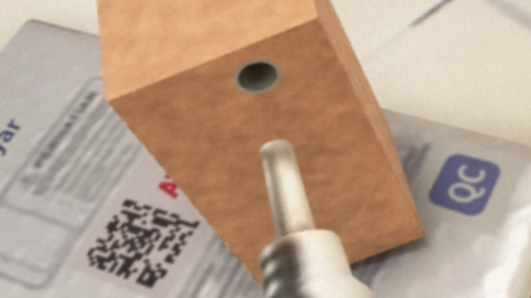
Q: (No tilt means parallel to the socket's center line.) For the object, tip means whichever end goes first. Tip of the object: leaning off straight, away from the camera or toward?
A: Toward

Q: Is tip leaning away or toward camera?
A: toward

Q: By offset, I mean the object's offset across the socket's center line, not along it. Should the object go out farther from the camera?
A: Yes

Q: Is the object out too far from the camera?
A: No
